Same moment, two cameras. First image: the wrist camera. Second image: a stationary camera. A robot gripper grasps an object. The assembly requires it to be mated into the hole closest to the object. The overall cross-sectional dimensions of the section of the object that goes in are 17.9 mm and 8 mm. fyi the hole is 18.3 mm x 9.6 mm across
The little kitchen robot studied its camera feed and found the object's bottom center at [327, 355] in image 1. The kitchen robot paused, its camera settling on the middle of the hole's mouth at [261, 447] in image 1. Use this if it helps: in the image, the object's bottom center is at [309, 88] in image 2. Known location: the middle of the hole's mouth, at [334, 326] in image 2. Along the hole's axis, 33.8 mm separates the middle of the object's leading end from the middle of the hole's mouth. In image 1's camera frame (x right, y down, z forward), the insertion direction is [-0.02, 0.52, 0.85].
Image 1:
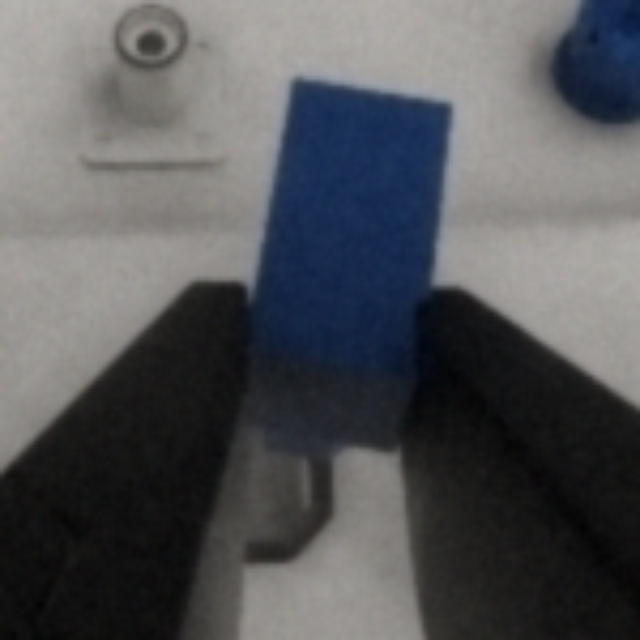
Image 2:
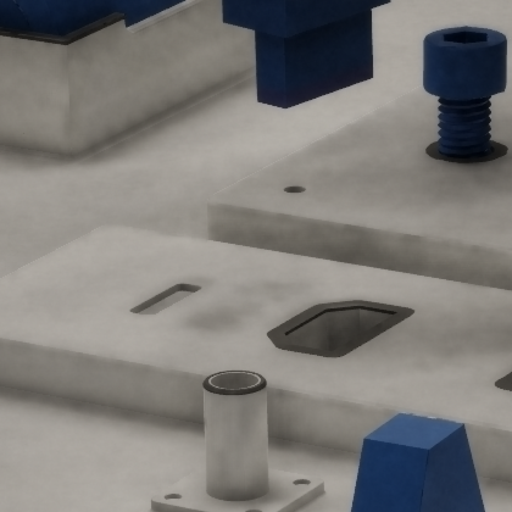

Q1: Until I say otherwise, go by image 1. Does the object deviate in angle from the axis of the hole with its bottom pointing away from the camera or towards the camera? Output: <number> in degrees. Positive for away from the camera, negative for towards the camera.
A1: -1
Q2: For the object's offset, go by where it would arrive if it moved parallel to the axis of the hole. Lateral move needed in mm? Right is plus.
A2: -4 mm
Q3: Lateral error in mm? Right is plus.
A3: 4 mm
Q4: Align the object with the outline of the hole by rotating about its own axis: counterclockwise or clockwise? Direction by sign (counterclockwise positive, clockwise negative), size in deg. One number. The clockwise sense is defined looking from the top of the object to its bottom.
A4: 14
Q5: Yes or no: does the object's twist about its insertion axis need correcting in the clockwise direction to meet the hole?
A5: No
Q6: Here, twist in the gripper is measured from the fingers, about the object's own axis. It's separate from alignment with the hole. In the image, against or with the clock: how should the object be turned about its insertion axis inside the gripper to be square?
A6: against the clock
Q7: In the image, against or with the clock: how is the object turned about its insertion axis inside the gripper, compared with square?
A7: with the clock
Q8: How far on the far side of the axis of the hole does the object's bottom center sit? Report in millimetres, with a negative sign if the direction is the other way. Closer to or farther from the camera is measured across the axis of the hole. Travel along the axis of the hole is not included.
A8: 0
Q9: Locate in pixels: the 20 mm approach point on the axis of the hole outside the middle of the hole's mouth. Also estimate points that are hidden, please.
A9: [270, 389]
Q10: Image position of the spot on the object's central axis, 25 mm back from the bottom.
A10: [351, 234]
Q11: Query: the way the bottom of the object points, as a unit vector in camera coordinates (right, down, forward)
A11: [-0.01, 0.54, 0.84]
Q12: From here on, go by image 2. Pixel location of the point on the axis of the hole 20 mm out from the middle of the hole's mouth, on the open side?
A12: [332, 190]
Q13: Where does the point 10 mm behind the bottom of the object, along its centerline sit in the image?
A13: [307, 19]
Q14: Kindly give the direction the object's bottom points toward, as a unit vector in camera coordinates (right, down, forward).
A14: [0.02, 0.93, 0.37]
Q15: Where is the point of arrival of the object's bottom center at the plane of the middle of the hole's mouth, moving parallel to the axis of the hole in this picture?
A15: [314, 319]
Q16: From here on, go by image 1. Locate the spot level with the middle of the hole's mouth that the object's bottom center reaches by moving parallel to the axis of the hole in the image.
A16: [302, 459]
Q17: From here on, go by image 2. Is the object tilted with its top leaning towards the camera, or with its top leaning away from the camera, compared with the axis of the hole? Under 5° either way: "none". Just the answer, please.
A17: none
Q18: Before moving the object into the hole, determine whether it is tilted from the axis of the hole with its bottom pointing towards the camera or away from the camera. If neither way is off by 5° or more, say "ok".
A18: ok
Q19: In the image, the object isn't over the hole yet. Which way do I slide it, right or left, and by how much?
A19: Right, 3 mm
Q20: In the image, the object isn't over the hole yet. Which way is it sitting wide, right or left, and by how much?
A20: Left, 3 mm
